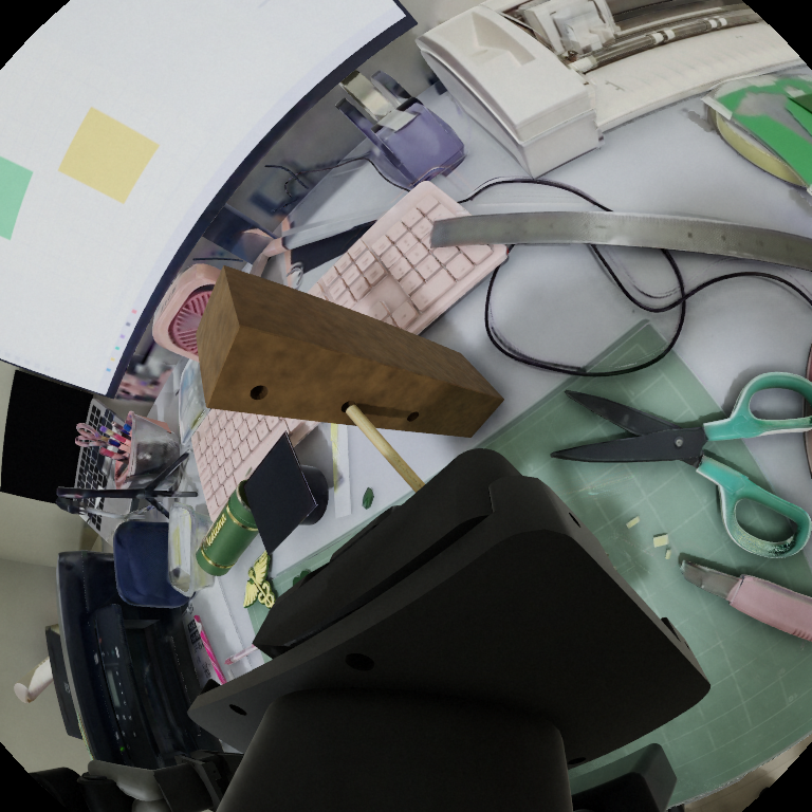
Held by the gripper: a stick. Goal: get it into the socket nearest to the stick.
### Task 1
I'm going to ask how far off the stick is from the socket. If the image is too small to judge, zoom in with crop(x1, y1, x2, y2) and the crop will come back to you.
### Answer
crop(300, 360, 410, 470)
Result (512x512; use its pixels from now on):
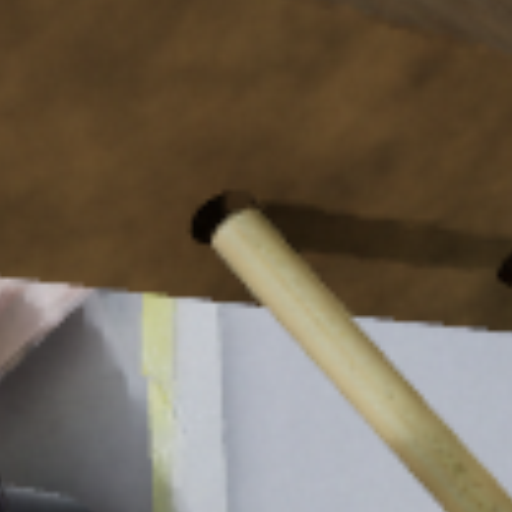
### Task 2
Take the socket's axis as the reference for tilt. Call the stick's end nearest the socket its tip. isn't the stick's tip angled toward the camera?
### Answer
yes
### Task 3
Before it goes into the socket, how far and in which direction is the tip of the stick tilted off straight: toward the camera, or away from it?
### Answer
22° toward the camera
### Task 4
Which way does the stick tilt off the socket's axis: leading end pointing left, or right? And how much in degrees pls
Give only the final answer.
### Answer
left, 10°
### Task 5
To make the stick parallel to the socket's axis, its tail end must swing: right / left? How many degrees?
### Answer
left, 10°
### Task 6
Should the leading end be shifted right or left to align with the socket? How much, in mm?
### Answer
left, 0.3 mm
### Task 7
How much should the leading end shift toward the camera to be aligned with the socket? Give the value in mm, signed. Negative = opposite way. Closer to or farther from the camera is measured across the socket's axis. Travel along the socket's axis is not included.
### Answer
0.0
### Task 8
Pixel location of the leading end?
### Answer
(231, 222)
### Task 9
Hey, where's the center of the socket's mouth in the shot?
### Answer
(224, 218)
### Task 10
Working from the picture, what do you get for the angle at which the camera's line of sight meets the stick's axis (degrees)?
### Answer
74°
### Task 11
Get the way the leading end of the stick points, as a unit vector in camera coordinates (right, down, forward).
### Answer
[-0.66, -0.73, 0.18]
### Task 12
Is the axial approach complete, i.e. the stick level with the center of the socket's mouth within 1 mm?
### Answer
yes
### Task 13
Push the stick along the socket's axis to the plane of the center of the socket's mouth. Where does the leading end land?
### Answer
(227, 216)
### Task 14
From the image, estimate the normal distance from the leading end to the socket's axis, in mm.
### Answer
0.3 mm
